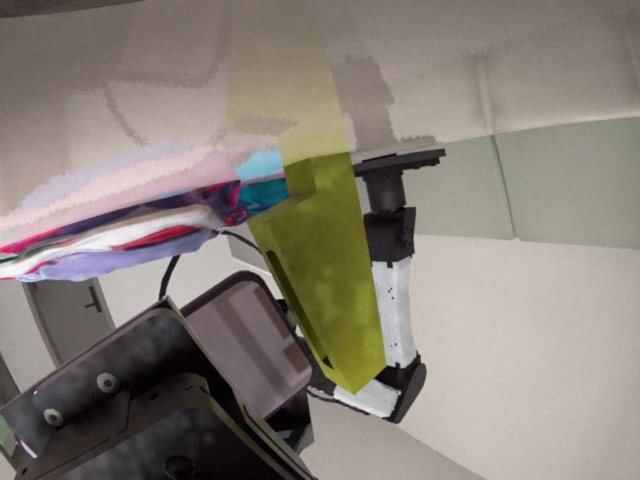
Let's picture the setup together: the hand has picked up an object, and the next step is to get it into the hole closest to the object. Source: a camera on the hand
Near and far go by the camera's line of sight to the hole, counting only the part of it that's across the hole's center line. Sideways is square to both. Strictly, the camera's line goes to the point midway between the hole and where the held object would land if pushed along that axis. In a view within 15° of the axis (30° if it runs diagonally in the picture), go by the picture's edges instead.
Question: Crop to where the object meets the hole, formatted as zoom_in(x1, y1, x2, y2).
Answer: zoom_in(170, 150, 420, 400)
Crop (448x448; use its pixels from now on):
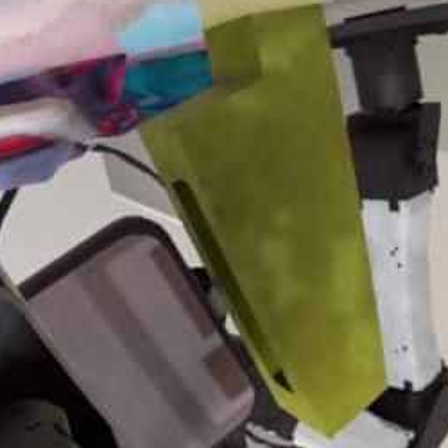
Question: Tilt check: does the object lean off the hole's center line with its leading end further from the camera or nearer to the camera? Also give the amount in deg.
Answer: nearer, 2 deg
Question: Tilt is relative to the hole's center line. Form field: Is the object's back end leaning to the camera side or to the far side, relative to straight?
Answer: The back end leans 2° to the far side.
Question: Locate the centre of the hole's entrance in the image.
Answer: [235, 295]
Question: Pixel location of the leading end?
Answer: [212, 311]
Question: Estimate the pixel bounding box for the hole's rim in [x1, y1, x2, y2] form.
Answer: [168, 177, 295, 396]
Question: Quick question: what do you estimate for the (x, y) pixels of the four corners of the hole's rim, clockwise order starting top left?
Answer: [168, 177], [187, 181], [295, 396], [272, 381]
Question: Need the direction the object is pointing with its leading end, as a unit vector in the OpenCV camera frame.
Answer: [0.75, -0.51, 0.42]
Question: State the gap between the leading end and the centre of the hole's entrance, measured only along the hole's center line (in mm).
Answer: 8.7 mm
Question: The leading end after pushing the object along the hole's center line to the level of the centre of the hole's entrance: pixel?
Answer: [234, 294]
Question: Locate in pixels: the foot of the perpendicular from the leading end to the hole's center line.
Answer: [212, 311]
